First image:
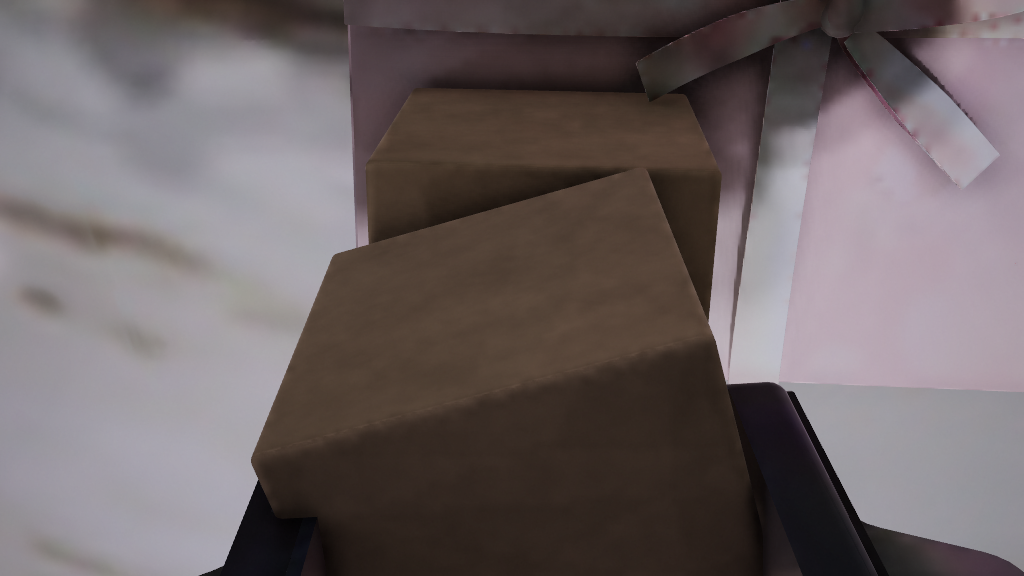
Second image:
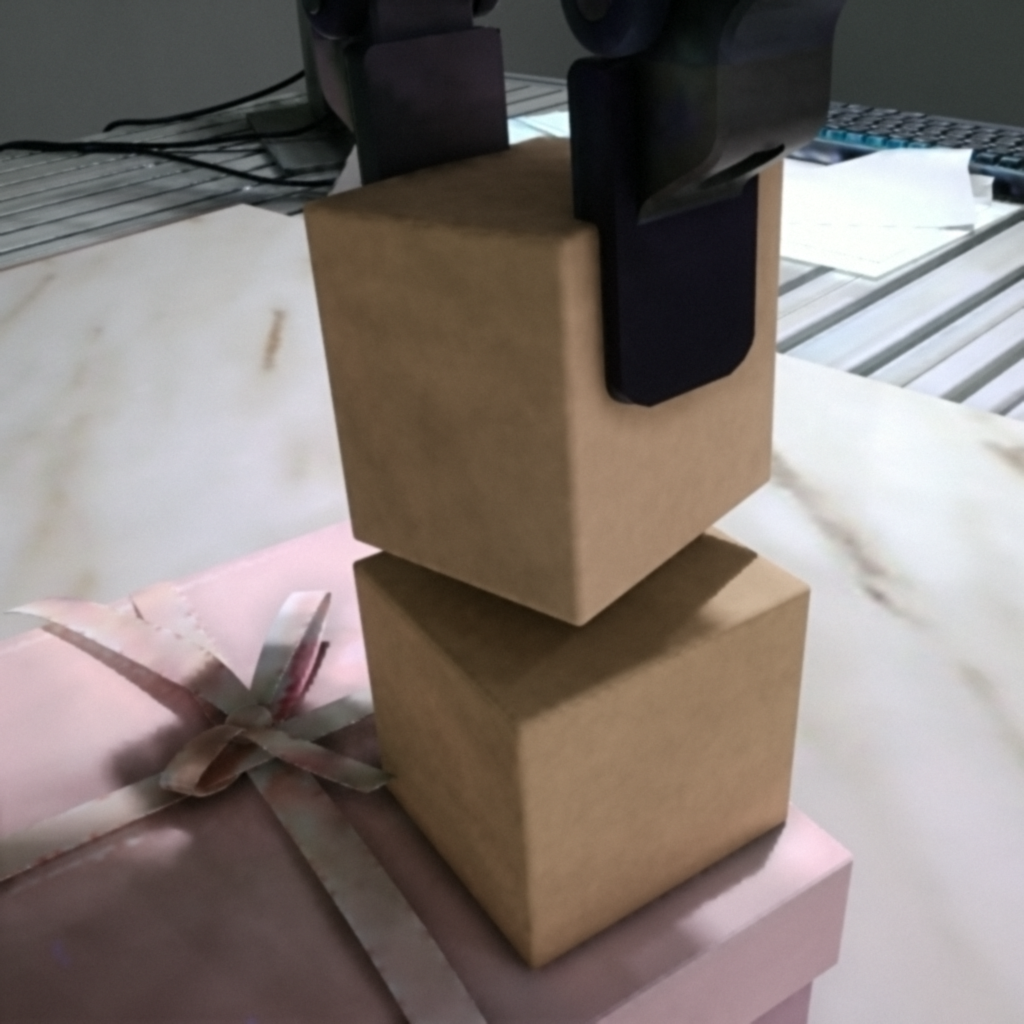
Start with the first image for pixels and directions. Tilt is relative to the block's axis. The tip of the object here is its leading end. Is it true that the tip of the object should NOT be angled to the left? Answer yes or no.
yes
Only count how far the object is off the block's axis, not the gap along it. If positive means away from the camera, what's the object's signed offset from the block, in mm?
-1 mm
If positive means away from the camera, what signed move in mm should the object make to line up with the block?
+1 mm
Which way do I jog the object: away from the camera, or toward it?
away
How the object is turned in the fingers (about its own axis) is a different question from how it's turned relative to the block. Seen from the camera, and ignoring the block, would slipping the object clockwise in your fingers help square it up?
Yes
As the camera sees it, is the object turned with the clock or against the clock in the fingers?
against
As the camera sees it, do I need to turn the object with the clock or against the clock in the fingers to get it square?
with
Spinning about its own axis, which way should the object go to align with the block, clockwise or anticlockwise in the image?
It should go clockwise.
